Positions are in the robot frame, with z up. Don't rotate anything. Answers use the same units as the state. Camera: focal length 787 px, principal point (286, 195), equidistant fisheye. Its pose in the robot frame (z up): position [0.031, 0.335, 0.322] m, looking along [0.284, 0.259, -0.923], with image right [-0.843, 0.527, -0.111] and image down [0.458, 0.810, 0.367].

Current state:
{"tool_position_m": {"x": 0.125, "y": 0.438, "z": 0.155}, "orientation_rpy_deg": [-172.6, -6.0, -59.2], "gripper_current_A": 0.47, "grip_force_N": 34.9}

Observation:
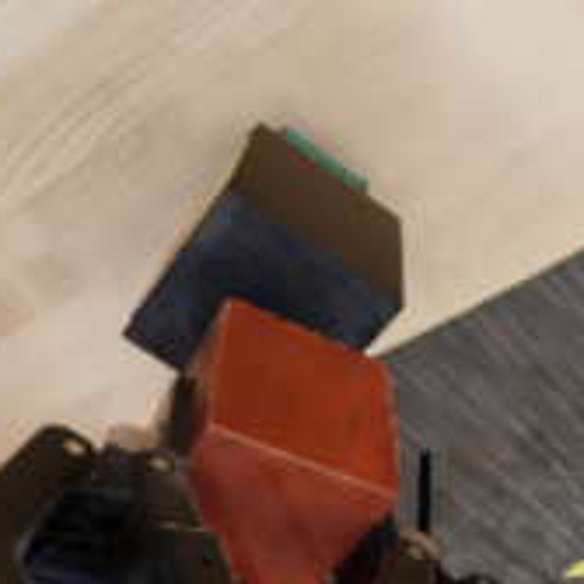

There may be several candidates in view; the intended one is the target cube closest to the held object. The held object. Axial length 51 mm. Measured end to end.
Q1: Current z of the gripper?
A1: 0.155
